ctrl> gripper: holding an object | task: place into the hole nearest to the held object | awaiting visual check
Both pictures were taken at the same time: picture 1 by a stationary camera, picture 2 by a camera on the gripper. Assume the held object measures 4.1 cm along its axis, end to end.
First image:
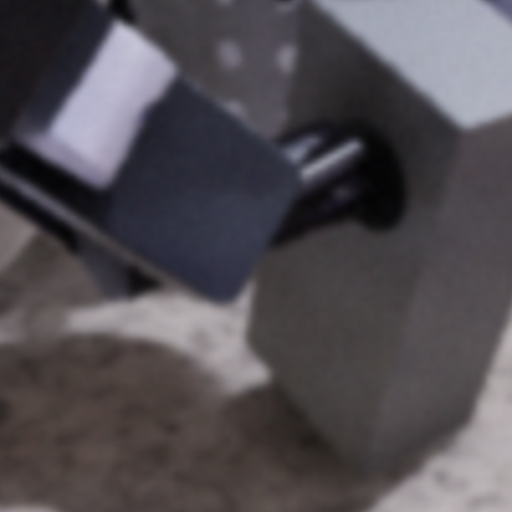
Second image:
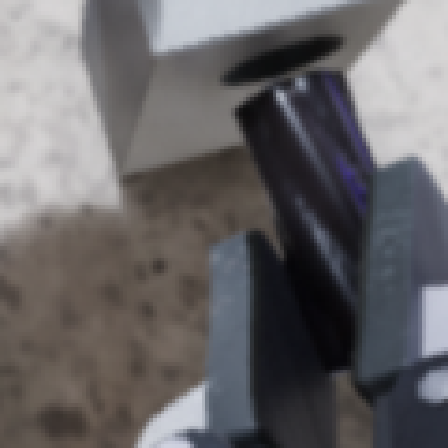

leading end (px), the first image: [340, 168]
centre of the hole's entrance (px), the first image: [365, 175]
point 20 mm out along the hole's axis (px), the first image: [255, 213]
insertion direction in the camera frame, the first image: [0.84, -0.32, 0.44]
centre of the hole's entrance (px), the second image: [282, 61]
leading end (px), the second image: [287, 87]
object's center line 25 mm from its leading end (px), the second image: [346, 254]
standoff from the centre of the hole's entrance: 4.3 mm
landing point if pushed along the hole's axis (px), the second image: [278, 59]
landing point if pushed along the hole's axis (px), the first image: [363, 161]
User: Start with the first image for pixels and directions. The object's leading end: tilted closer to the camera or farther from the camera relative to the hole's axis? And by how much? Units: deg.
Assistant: 0°
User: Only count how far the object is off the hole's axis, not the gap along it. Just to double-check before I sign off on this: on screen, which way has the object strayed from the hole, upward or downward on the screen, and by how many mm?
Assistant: Upward, 2.1 mm
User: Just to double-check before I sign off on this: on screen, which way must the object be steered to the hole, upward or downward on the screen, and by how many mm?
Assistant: Downward, 2.1 mm
